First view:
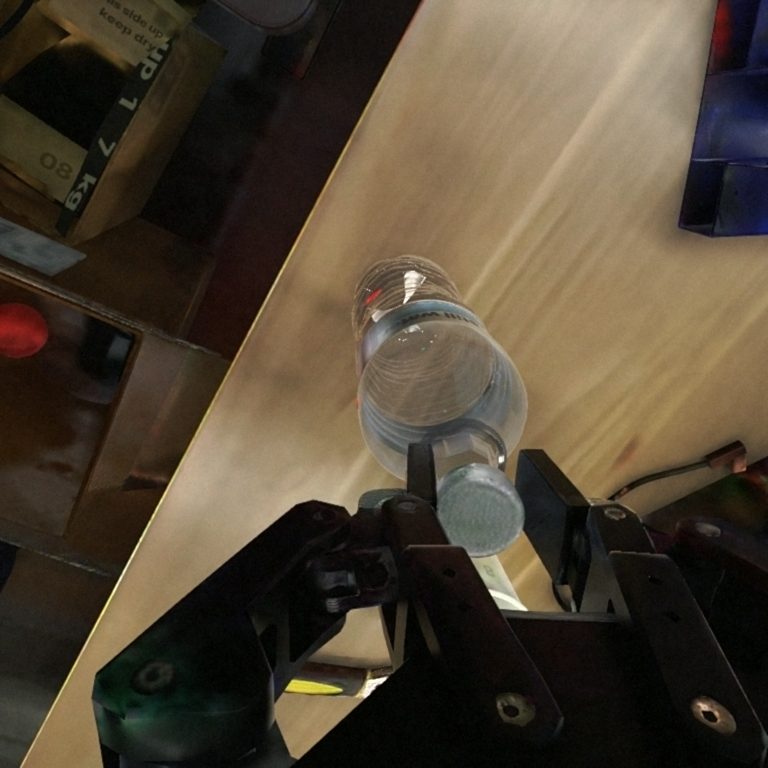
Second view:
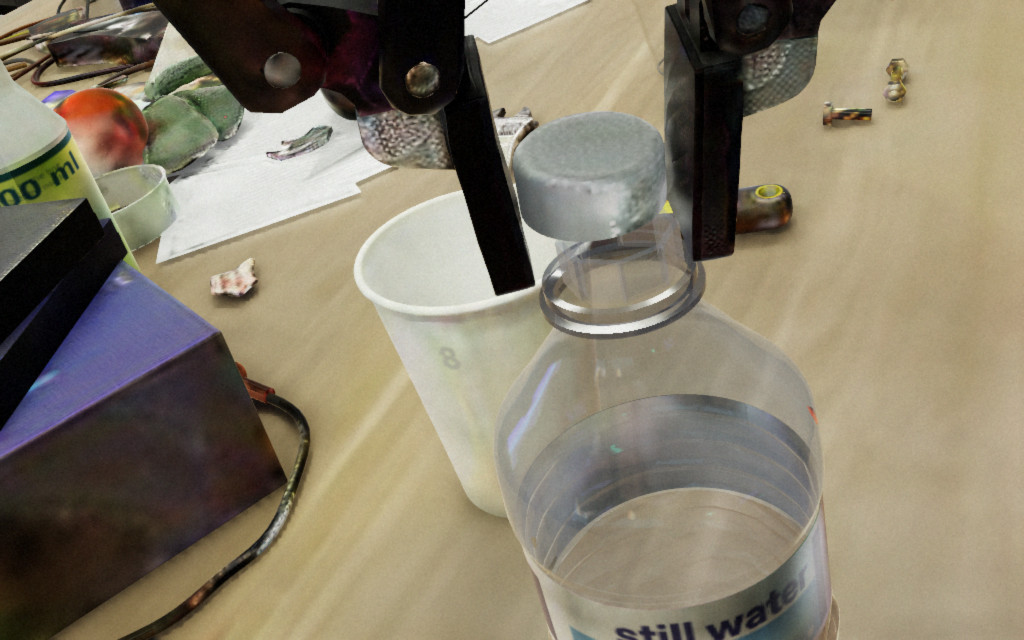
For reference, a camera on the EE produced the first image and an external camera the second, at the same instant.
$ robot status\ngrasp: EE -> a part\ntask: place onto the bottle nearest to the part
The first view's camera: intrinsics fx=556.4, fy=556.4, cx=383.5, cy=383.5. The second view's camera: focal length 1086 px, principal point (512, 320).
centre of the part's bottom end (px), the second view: (593, 199)
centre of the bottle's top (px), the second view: (616, 232)
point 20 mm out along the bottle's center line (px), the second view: (595, 126)
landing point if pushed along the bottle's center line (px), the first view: (471, 493)
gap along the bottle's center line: 4.0 mm

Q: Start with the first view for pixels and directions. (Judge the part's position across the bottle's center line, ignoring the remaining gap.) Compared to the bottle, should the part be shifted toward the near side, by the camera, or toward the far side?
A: Toward the near side, 6.5 mm.

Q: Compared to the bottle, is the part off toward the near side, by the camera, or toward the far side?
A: Toward the far side, 6.5 mm.

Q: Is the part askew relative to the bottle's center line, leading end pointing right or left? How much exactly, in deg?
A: right, 0.7°
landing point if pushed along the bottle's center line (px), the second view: (597, 219)

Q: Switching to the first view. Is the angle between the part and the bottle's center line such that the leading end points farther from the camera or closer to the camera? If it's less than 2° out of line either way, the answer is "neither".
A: farther

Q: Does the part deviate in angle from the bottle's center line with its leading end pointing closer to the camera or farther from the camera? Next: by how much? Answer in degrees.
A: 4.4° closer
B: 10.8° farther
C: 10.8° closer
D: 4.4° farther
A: D
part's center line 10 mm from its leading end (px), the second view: (585, 149)
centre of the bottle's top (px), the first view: (466, 477)
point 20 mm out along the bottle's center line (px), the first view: (480, 519)
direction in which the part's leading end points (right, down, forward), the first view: [-0.02, -0.36, 0.93]
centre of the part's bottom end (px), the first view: (474, 501)

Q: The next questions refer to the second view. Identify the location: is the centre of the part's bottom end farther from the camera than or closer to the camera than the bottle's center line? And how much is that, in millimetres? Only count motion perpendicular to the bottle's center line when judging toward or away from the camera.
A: farther, 5.9 mm
